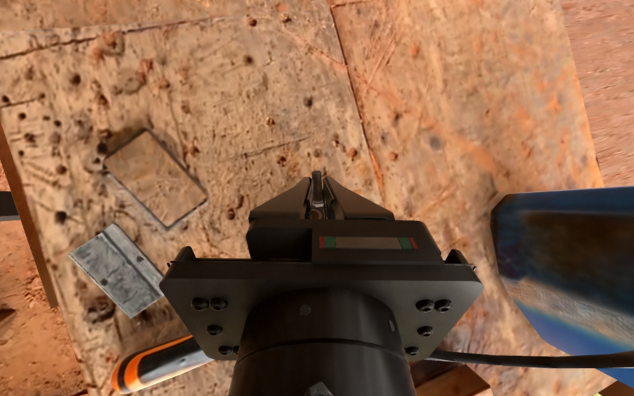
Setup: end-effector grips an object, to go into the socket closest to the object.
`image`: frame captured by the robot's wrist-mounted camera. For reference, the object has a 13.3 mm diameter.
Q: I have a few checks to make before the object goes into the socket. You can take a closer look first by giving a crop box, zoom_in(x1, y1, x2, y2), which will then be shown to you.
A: zoom_in(270, 150, 370, 250)
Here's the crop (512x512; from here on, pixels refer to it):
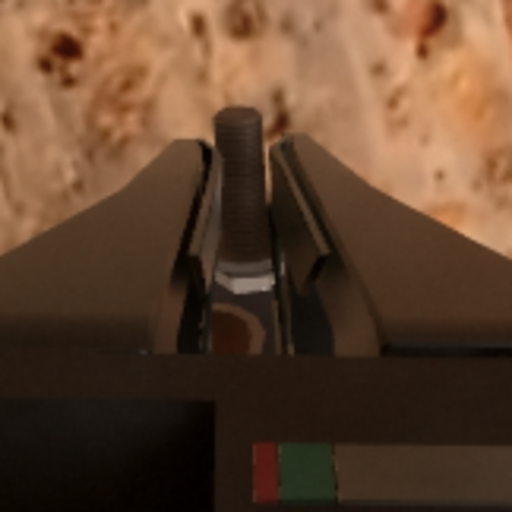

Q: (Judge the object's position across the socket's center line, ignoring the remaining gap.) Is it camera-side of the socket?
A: No.

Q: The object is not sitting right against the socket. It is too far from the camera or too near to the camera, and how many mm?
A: Too far from the camera, by 3 mm.

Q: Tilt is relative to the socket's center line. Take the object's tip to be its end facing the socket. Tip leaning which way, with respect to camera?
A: Toward the camera.

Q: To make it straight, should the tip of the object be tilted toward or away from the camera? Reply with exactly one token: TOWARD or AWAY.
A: AWAY

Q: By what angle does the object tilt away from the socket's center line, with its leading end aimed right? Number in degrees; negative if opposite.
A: -4

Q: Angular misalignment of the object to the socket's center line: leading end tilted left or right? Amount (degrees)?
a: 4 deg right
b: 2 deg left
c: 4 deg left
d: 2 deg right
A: c

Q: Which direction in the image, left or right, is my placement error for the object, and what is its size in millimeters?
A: Right, 9 mm

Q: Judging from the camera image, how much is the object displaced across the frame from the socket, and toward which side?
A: 9 mm toward the right

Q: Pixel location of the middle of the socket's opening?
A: (198, 342)

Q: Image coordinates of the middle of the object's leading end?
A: (248, 279)

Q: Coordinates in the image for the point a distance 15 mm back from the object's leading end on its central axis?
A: (242, 187)

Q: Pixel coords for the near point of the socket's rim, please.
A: (203, 377)

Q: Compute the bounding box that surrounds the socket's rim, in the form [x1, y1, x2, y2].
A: [144, 309, 251, 378]

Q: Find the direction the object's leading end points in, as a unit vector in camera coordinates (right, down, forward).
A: [0.07, 0.89, 0.44]

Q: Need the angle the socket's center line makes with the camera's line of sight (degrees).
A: 53

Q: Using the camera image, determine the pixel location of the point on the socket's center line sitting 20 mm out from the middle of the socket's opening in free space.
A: (177, 232)

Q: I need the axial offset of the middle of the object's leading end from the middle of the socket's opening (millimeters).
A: 8

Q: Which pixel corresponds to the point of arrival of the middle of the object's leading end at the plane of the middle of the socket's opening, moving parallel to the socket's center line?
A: (255, 322)
